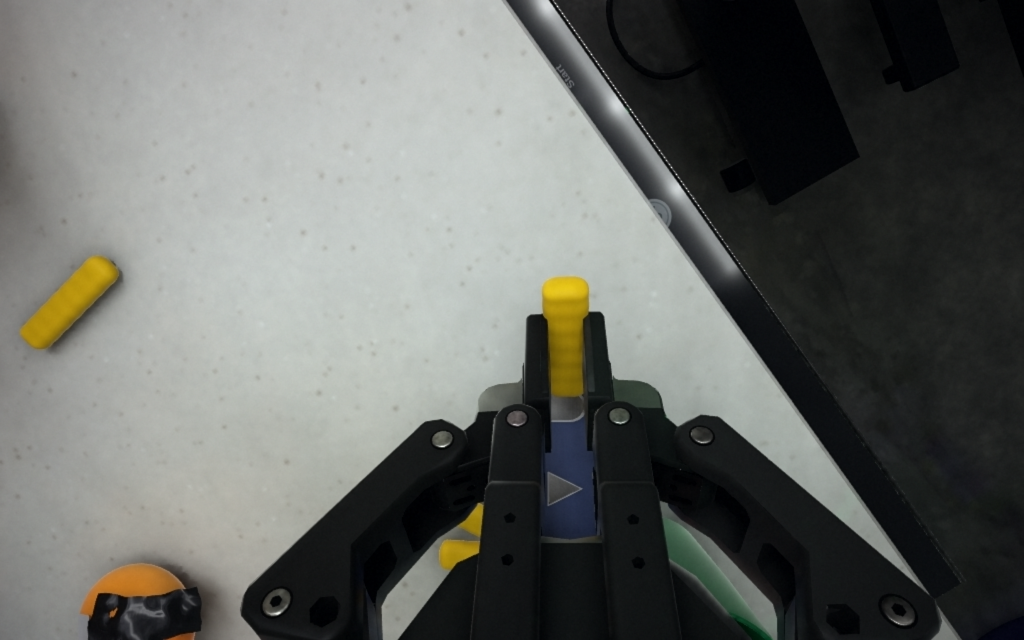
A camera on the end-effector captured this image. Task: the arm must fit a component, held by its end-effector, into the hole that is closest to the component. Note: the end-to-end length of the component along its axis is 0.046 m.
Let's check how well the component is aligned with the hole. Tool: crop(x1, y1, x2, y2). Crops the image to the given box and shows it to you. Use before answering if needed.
crop(460, 250, 650, 440)
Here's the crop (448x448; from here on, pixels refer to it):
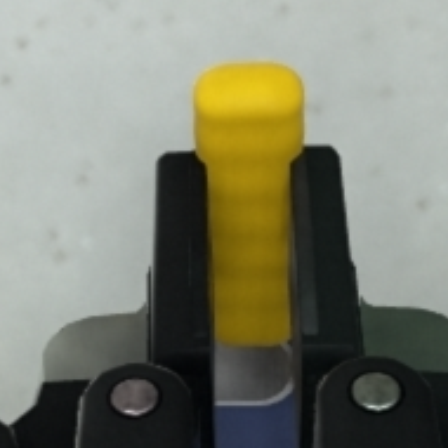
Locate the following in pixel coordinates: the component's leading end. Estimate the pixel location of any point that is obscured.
(252, 331)
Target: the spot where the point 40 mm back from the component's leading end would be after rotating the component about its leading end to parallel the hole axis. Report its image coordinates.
(253, 109)
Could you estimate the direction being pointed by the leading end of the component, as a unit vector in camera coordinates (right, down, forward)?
[0.07, 0.76, 0.65]
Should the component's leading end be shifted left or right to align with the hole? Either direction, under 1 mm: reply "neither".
left
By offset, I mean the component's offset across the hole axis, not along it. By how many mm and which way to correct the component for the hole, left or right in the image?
3.0 mm left
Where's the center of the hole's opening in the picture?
(231, 367)
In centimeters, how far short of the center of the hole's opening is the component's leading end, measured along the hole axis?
1.01 cm
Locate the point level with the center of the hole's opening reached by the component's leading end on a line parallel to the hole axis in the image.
(251, 379)
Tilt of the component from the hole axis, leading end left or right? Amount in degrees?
right, 1°
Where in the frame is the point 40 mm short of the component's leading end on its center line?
(249, 110)
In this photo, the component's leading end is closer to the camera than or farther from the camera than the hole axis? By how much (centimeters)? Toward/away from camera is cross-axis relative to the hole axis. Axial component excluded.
closer, 0.22 cm
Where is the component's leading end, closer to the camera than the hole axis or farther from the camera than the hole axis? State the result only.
closer
